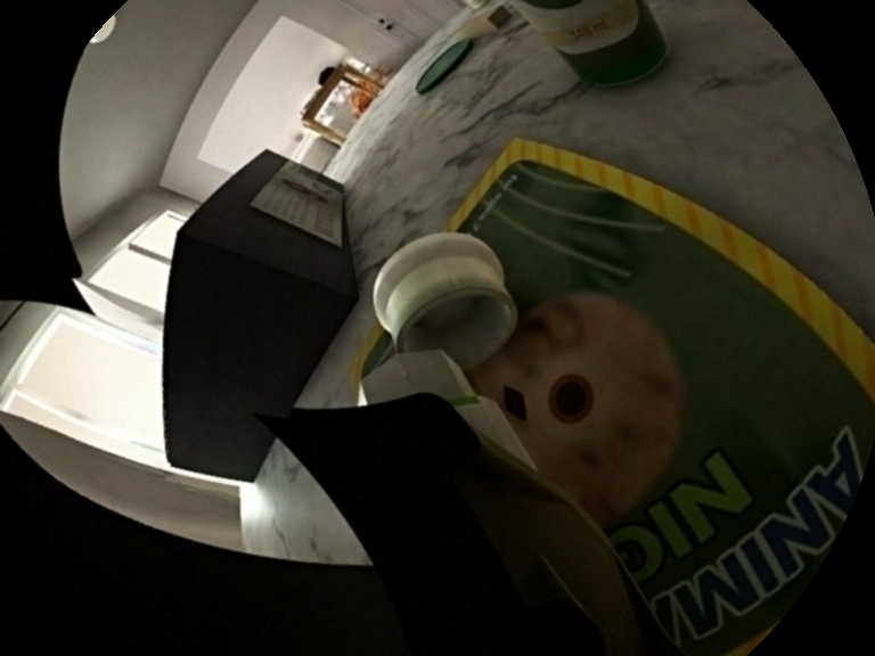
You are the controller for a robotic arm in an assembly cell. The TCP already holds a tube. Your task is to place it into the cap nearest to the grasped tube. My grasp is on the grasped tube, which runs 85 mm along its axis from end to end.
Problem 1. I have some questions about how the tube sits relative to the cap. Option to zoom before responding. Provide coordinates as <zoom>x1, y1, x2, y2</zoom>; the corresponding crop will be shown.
<zoom>170, 140, 580, 550</zoom>
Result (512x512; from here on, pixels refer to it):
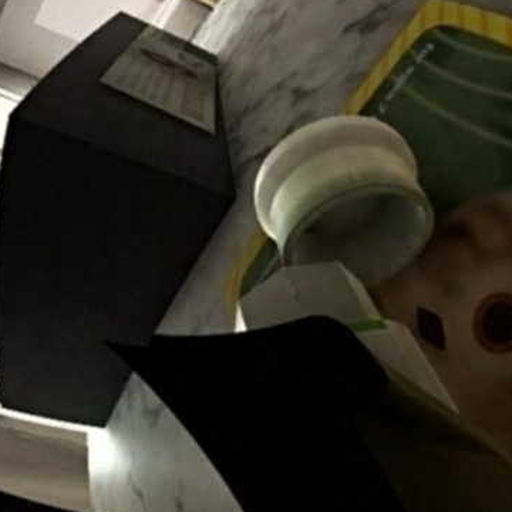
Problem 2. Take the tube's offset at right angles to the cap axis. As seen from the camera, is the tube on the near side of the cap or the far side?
far
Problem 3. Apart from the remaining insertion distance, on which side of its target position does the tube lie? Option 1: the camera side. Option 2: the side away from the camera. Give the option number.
2
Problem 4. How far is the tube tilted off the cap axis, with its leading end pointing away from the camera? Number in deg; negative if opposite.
+3
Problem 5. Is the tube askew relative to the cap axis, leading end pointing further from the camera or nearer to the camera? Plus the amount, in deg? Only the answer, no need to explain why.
further, 3 degrees
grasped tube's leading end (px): (298, 308)
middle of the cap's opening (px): (361, 245)
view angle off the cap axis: 53 degrees
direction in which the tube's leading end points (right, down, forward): [-0.38, -0.65, 0.66]
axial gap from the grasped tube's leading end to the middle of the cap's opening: 6.7 mm
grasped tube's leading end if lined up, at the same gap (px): (374, 275)
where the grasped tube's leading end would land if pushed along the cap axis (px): (290, 278)
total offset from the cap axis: 14.3 mm
